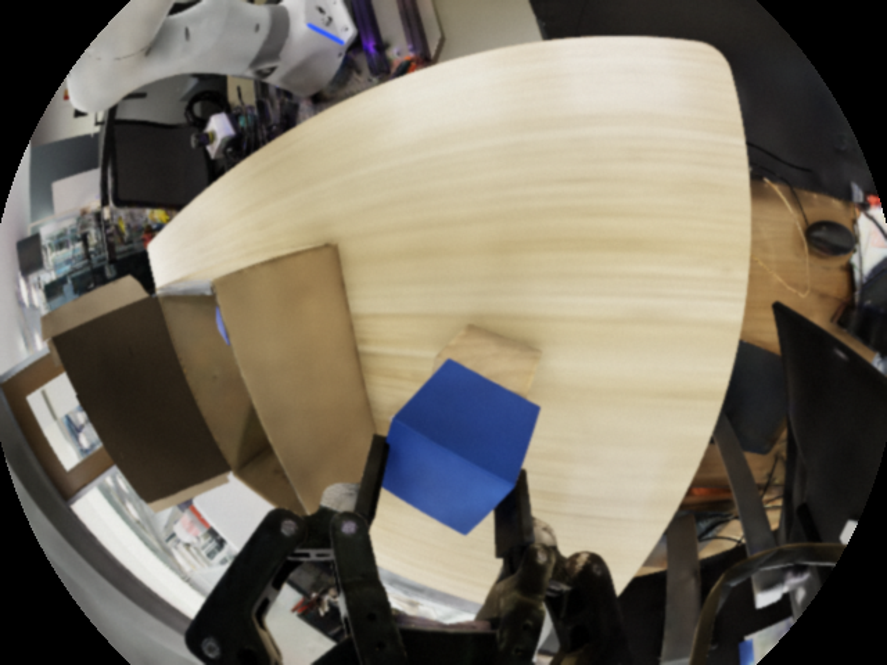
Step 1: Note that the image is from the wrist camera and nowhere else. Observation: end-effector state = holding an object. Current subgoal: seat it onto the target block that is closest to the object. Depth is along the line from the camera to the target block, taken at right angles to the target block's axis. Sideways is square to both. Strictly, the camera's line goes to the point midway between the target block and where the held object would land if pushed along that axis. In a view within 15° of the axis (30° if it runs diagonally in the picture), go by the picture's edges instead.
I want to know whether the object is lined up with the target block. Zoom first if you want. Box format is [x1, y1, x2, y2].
[380, 310, 620, 550]
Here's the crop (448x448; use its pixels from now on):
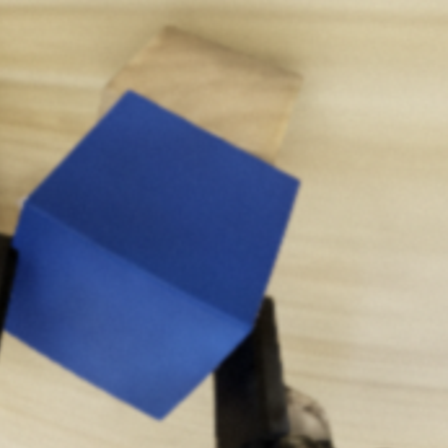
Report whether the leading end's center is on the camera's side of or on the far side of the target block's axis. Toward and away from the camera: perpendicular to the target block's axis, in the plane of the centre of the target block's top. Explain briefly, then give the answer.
Leading end at (180, 198), target block at (165, 191)
Gap along the axis ≈ 4.5 mm
Pushed straight on, it lands at (185, 189)
Its miss has a component of 12.1 px towards the camera
Scale that way ≈ 2.57 px/mm
Offset = 12.1 / 2.57 = 4.7 mm
Answer: Camera's side
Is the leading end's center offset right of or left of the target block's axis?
Right
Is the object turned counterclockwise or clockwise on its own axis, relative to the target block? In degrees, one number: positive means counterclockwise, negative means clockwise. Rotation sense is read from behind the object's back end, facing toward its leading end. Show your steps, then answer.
Across its leading end, its midline runs from (102, 154) to (259, 240)
Matched to the target block, that would run from (100, 162) to (264, 233)
So it's rolled about 7° clockwise
Answer: -7
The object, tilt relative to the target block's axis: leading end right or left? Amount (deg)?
0°
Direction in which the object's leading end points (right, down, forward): [0.42, -0.38, 0.83]
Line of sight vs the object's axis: 43°
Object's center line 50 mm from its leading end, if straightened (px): (102, 327)
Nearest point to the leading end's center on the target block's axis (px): (159, 200)
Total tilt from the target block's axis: 0°
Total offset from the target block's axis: 6.7 mm
